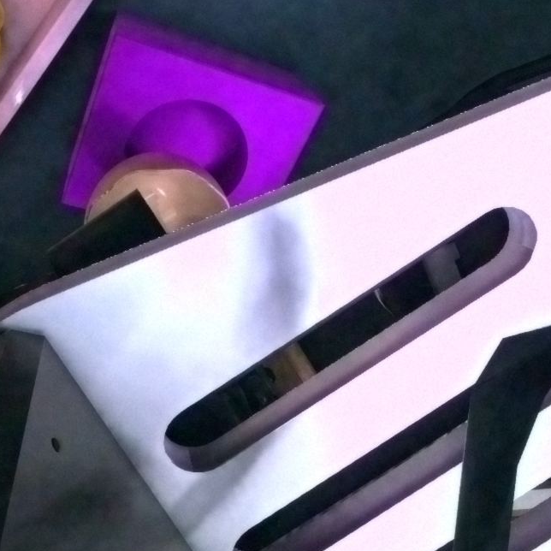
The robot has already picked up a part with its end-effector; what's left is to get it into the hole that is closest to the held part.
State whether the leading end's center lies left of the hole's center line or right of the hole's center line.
left

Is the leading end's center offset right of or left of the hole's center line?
left

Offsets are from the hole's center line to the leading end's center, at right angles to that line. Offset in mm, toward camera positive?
-3.7 mm

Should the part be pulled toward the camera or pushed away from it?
pulled

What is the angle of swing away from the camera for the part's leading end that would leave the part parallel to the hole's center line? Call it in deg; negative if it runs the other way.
1.3

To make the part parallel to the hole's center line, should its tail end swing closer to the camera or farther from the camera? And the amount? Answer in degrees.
1.3° closer
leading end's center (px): [152, 187]
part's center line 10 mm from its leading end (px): [154, 202]
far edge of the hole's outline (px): [193, 212]
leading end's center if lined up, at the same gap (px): [188, 172]
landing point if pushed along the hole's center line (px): [151, 173]
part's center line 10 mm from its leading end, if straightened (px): [154, 201]
